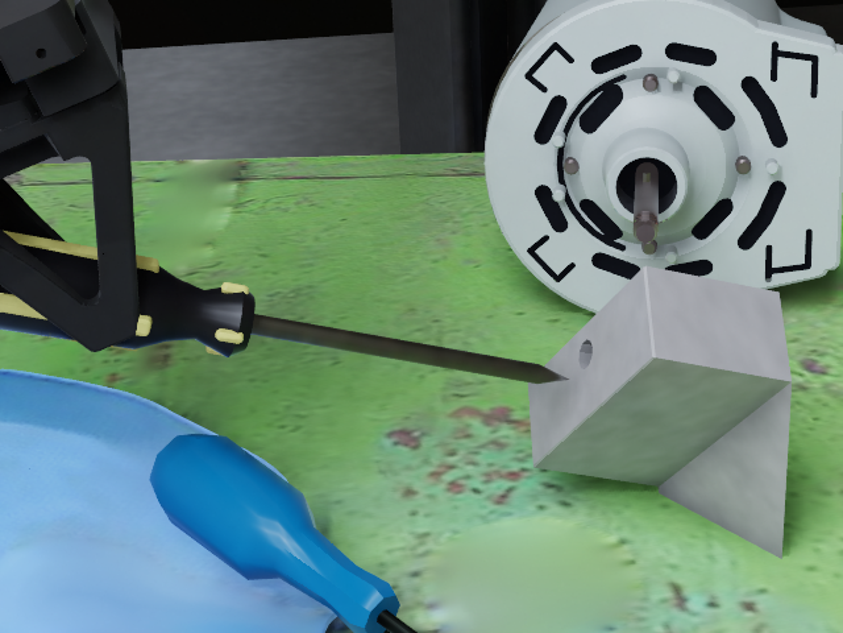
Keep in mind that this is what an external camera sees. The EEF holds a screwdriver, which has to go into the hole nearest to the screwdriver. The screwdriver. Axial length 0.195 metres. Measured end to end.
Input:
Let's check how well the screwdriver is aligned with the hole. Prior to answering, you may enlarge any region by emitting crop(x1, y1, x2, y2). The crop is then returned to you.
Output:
crop(460, 280, 630, 450)
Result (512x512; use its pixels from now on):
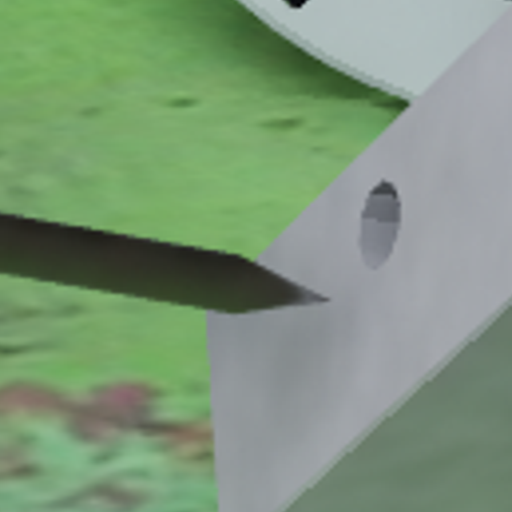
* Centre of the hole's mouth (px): (379, 225)
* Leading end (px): (332, 301)
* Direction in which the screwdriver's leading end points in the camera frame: [0.95, 0.17, 0.26]
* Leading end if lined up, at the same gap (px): (337, 217)
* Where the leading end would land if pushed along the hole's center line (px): (374, 308)

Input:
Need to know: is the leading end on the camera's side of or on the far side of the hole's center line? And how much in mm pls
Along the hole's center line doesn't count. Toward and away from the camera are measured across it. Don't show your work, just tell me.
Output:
2 mm to the camera's side

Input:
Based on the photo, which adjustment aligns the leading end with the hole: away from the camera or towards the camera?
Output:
Away

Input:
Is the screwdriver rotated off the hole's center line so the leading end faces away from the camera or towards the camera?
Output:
Towards
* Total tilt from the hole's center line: 6°
